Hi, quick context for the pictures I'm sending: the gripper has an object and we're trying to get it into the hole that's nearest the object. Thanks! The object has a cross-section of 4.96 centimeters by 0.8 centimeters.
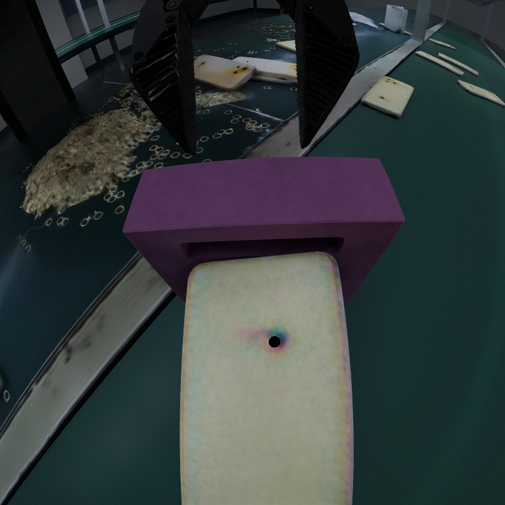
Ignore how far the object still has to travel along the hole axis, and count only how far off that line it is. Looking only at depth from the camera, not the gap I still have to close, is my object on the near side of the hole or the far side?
It's on the far side.
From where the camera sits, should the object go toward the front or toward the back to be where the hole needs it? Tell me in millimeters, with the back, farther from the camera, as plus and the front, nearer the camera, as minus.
-7.2 mm
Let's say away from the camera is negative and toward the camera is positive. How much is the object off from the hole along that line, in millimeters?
-7.2 mm
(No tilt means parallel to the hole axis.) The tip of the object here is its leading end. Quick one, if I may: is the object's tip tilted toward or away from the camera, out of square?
Toward
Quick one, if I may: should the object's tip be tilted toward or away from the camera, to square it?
Away
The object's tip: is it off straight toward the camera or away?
Toward, by 2°.
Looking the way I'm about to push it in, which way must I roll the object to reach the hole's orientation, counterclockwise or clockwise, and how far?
Clockwise, 7°.
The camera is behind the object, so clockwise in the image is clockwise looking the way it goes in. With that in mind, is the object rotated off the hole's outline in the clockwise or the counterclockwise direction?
It's rotated off in the counterclockwise direction.
